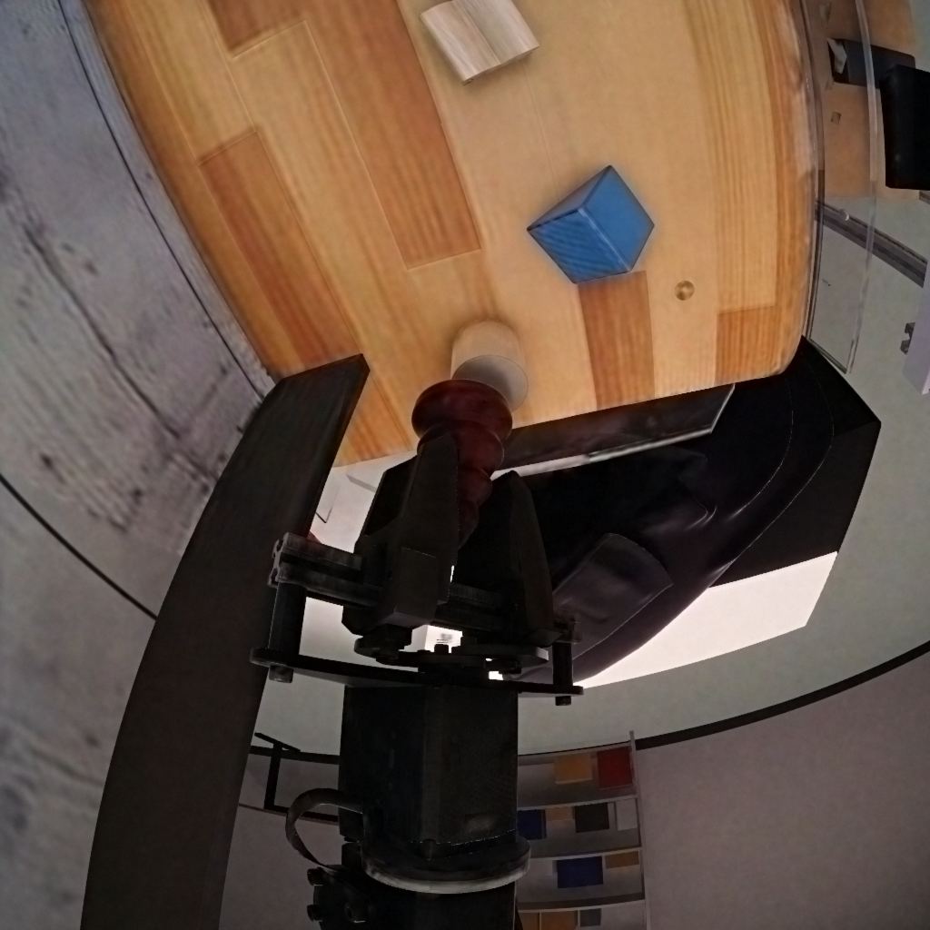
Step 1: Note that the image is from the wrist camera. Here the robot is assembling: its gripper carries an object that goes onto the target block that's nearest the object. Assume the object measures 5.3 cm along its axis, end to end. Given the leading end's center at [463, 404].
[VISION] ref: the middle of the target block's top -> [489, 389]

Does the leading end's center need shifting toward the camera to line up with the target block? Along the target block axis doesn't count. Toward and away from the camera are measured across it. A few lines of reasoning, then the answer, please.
Leading end at [463, 404], target block at [489, 389]
Gap along the axis ≈ 10.4 mm
Pushed straight on, it lands at [463, 387]
Its miss has a component of 1.9 px toward the camera
Scale that way ≈ 2.29 px/mm
Offset = 1.9 / 2.29 = 0.8 mm
=> no
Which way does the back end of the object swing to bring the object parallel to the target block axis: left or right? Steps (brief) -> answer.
Leading end at [463, 404]
30 mm back along its center line: [458, 482]
If it were straight, that would be at [461, 466]
The difference has a component of 3.7 px left
At about 3.35 px/mm, that's 3.7 / 3.35 = 1.1 mm
Its back end leans asin(1.1 / 30) = 2° that way, so its leading end points right
=> right
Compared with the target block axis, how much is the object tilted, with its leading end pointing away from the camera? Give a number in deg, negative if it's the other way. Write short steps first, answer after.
If it were straight, the object would be seen about 37° from end-on
It's seen about 52° from end-on
Its back end leans 52 - 37 = 15° away from the camera, so its leading end points toward the camera
=> -15
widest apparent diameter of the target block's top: 79 px
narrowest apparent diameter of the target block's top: 64 px
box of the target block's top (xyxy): [449, 354, 528, 420]
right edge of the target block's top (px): [529, 388]
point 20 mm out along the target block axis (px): [491, 424]
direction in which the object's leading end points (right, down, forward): [0.04, -0.86, 0.51]
